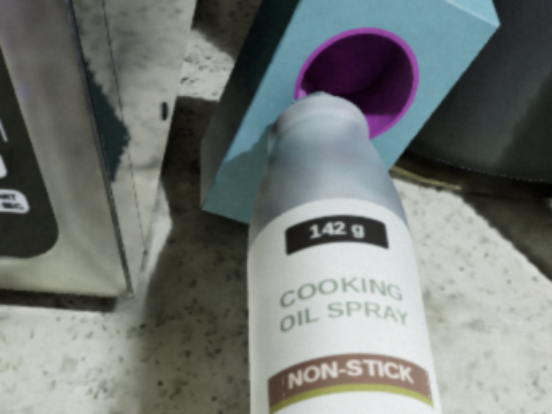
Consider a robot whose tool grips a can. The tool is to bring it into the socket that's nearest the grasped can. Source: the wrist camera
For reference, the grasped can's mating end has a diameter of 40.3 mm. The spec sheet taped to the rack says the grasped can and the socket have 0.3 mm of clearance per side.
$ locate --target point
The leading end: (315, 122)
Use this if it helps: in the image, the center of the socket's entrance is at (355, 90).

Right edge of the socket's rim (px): (413, 76)
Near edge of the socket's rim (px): (350, 35)
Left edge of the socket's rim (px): (300, 104)
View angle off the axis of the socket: 36 deg
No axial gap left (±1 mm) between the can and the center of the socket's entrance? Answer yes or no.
No
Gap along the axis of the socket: 8 mm
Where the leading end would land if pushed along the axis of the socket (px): (314, 108)
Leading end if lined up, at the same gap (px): (357, 105)
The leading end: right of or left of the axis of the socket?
Left
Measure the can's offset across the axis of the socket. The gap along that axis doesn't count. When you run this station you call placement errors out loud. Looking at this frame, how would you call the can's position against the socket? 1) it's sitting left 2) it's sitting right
1
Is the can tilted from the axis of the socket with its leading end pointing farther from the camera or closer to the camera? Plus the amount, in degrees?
0 deg
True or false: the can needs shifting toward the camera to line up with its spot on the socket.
True
